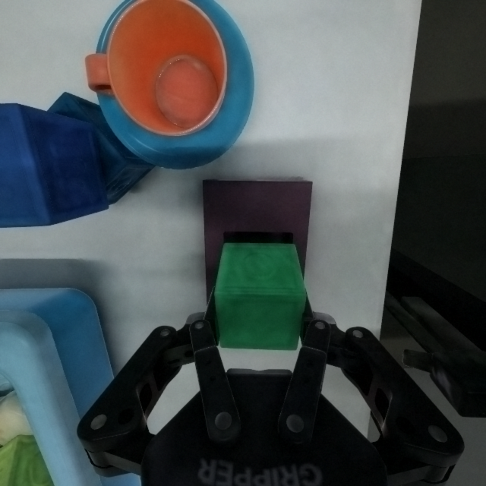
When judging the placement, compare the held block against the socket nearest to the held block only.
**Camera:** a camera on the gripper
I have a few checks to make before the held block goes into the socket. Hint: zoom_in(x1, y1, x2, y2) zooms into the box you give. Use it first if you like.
zoom_in(180, 200, 340, 360)
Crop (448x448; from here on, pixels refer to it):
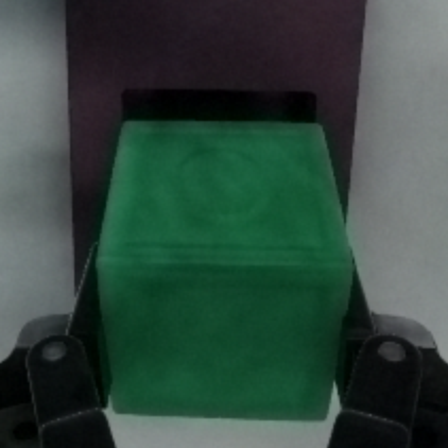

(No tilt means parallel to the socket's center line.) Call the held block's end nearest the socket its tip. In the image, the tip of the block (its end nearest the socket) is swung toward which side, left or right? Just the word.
right

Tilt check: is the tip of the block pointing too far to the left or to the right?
right

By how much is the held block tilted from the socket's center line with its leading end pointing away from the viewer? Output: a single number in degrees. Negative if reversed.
-17

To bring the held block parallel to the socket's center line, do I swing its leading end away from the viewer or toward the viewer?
Away

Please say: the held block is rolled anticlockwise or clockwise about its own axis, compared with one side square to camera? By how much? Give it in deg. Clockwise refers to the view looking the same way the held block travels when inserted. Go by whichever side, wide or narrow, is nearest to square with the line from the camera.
1 deg clockwise
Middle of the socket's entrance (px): (216, 182)
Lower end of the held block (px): (219, 196)
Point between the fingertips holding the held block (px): (219, 262)
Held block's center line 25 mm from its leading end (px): (219, 258)
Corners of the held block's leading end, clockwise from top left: (122, 116), (322, 120), (304, 266), (132, 261)
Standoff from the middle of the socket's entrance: 10.2 mm
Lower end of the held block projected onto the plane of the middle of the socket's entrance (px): (218, 183)
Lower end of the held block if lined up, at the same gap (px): (217, 195)
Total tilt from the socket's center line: 17 deg
